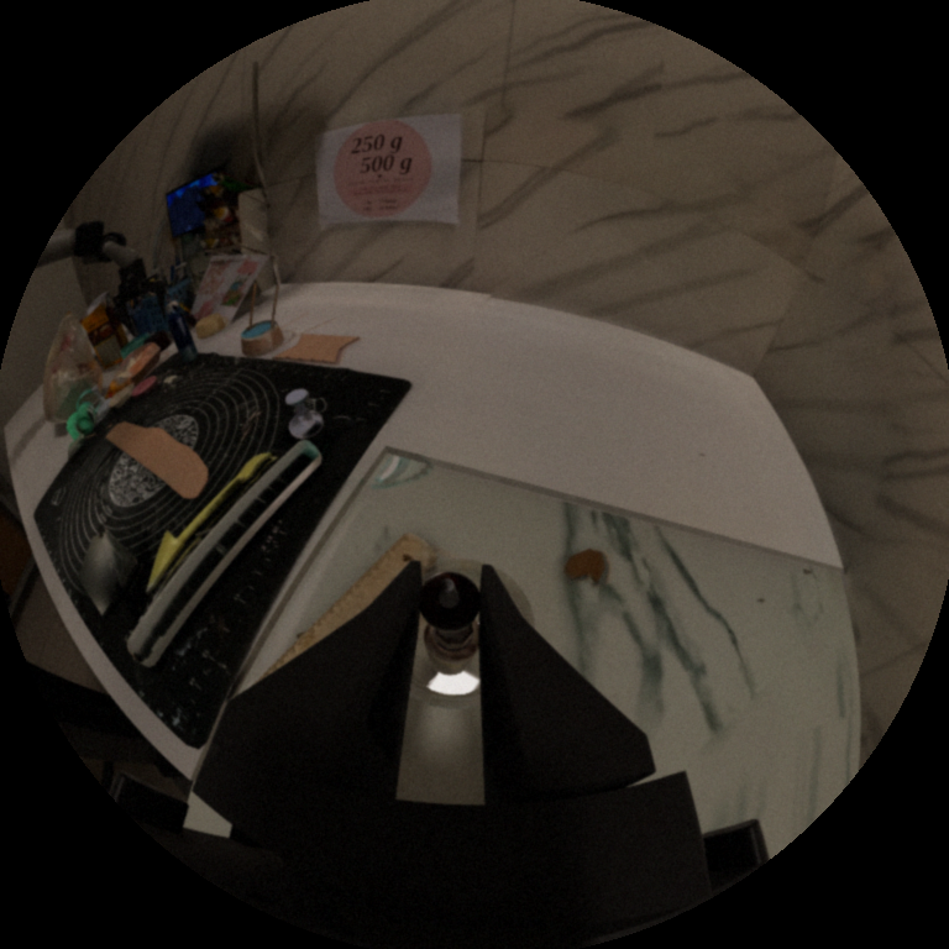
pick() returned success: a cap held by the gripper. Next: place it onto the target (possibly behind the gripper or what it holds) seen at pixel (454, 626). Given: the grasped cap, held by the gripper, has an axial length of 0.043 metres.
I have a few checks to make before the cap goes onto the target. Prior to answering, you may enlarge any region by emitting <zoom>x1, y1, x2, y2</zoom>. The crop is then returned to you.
<zoom>360, 460, 570, 670</zoom>
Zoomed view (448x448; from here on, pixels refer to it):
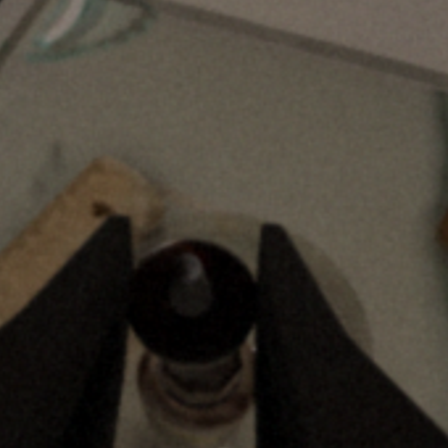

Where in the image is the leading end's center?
(193, 311)

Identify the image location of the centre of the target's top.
(201, 355)

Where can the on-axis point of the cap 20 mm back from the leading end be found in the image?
(190, 294)

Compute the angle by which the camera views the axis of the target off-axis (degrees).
15

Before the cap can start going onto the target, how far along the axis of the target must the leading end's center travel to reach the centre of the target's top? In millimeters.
Hard to tell from nearly end-on: roughly 9 to 24 mm. A look from the side would settle it.

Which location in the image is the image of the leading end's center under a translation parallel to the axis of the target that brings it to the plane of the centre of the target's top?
(192, 335)

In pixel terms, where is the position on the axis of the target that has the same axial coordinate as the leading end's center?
(203, 334)

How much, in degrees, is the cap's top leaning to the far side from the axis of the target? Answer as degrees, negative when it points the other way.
-11

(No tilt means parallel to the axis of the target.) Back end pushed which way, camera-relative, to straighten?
Away from the camera.

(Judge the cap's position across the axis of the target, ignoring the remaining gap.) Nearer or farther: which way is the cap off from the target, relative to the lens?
Farther

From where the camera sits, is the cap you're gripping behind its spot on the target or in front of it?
Behind
